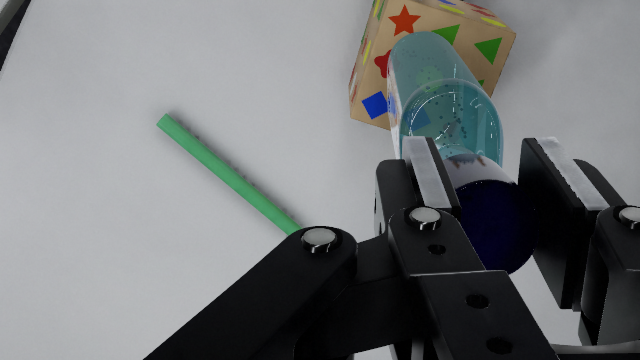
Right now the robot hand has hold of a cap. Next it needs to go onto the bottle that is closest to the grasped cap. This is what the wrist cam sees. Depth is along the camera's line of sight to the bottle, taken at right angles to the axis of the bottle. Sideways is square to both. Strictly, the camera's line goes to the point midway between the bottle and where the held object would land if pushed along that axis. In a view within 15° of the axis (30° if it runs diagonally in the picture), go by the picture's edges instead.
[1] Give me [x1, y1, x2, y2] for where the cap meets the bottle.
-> [330, 40, 640, 350]
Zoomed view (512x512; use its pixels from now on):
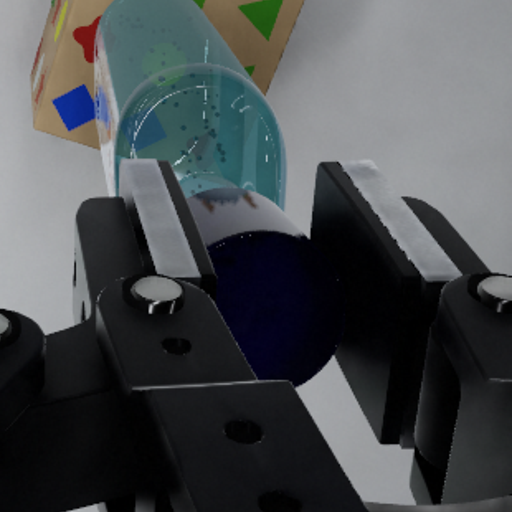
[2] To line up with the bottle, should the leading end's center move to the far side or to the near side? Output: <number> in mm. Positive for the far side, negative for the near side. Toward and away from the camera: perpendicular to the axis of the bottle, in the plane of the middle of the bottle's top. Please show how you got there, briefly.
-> Leading end at (223, 259), bottle at (208, 216)
Gap along the axis ≈ 32.3 mm
Pushed straight on, it lands at (196, 184)
Its miss has a component of 34.8 px to the near side
Scale that way ≈ 5.23 px/mm
Offset = 34.8 / 5.23 = 6.7 mm
Answer: 6.7
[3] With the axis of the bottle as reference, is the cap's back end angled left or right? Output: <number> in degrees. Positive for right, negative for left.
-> 3
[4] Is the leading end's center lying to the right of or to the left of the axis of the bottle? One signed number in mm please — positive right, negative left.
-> 0.0
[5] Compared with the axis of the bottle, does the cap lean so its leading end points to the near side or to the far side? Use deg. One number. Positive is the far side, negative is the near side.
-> 7
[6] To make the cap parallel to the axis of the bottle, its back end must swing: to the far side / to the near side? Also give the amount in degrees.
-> 7 deg to the far side
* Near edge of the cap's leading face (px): (198, 191)
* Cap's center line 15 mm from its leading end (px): (242, 290)
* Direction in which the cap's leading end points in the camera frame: [0.03, -0.26, 0.96]
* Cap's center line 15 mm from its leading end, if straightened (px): (240, 303)
